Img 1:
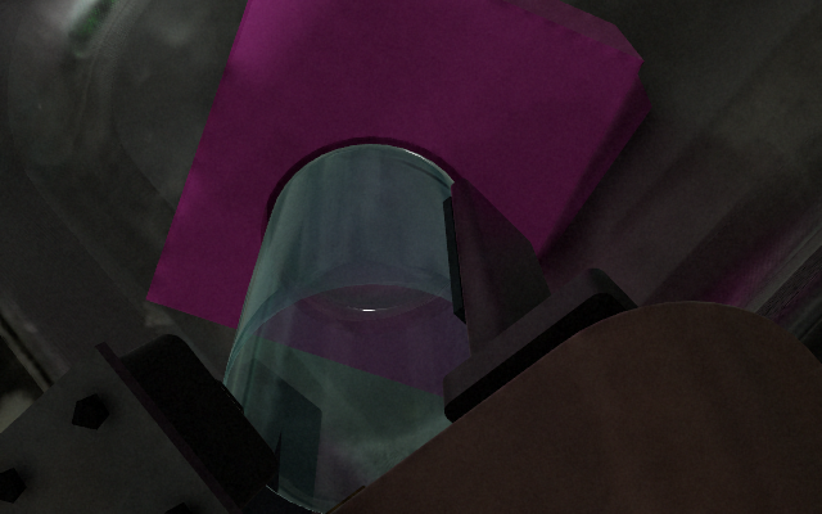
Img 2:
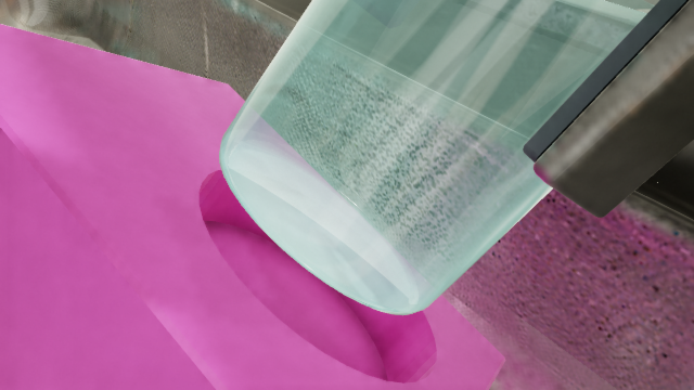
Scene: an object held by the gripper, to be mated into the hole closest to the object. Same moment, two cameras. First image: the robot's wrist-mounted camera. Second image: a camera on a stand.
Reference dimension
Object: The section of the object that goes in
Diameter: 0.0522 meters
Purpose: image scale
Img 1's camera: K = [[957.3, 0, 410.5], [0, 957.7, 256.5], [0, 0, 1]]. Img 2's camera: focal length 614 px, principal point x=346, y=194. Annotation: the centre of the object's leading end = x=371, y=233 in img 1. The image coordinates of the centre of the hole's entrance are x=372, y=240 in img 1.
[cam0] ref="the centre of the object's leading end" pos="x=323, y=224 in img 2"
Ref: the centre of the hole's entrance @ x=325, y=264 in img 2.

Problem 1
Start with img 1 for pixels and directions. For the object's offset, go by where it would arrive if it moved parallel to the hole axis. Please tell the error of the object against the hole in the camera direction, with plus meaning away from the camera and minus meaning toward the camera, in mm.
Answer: -5.5 mm
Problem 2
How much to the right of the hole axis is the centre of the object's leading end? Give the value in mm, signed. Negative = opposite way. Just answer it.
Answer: -0.3
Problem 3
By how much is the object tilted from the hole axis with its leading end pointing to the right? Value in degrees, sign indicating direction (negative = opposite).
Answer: -1
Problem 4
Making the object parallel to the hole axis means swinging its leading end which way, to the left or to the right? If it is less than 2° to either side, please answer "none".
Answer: none
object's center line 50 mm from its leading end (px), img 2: x=497, y=15
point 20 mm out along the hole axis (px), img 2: x=388, y=190
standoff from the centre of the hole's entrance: 6.6 mm
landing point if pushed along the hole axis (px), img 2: x=303, y=248
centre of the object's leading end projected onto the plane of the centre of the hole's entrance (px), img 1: x=371, y=221
